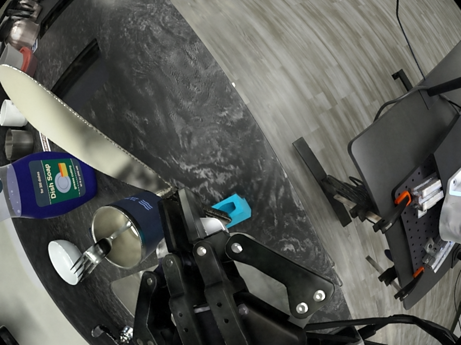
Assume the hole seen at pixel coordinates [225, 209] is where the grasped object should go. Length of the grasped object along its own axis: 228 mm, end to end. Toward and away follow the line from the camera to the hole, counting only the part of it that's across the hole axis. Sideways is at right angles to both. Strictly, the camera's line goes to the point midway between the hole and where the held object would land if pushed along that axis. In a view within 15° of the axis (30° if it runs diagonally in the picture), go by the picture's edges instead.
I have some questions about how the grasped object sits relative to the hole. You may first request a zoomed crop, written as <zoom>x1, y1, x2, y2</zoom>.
<zoom>180, 170, 280, 270</zoom>
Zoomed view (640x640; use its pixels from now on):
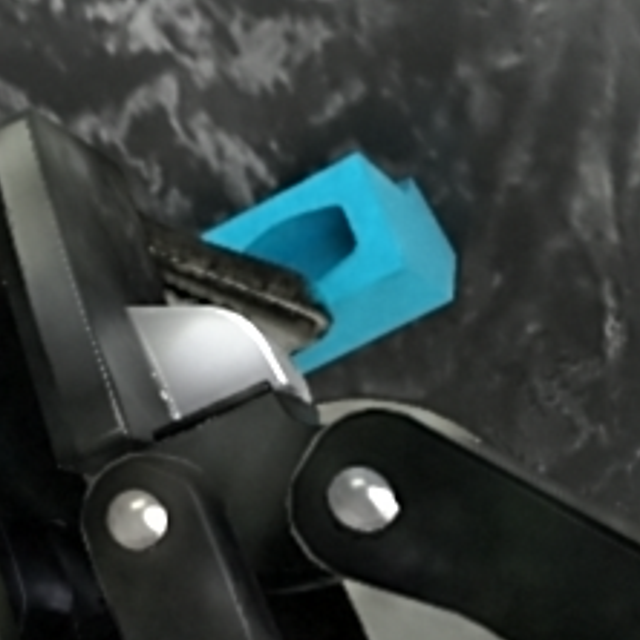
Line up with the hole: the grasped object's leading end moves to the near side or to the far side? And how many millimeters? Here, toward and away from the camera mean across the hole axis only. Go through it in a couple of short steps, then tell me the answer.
Leading end at (298,334), hole at (292,255)
Gap along the axis ≈ 12.2 mm
Pushed straight in, it lands at (325,347)
Its miss has a component of 73.9 px to the near side
Scale that way ≈ 4.65 px/mm
Offset = 73.9 / 4.65 = 15.9 mm
Answer: Far side, 15.9 mm
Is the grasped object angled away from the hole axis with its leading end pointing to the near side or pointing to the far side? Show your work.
If it were straight, the grasped object would be seen about 27° from end-on
It's seen about 23° from end-on
Its rear end leans 27 - 23 = 4° to the near side, so its leading end points to the far side
Answer: Far side
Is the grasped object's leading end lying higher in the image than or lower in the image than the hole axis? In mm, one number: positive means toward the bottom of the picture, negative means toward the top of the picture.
12.6
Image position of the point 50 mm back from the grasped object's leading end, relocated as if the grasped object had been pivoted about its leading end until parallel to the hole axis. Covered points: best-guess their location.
(158,266)
